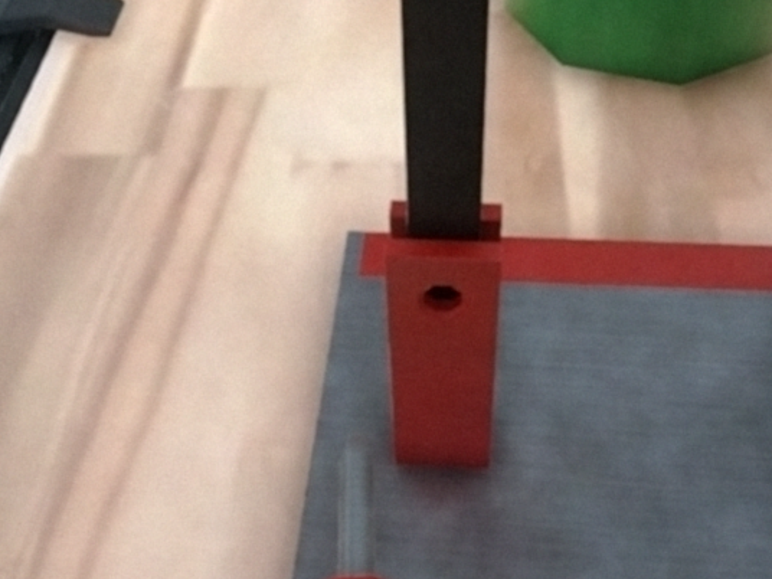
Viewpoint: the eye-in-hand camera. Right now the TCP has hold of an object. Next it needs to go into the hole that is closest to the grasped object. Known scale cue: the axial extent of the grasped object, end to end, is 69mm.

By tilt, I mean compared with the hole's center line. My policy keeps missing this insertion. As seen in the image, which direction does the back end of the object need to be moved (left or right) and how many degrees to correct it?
Left, 6 degrees
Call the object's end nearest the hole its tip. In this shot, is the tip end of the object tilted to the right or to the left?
It's tilted to the left.
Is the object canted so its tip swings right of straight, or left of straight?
Left
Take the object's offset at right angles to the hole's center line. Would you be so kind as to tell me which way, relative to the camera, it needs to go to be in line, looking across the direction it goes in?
Toward the camera
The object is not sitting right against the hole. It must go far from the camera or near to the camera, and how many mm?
Near to the camera, by 6.7 mm.
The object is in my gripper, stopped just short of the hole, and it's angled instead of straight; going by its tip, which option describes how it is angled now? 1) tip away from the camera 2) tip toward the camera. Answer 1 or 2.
1
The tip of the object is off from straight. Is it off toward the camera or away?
away
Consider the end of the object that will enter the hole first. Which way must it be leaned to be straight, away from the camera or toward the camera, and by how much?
Toward the camera, 4°
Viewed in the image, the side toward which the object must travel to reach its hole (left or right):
Right
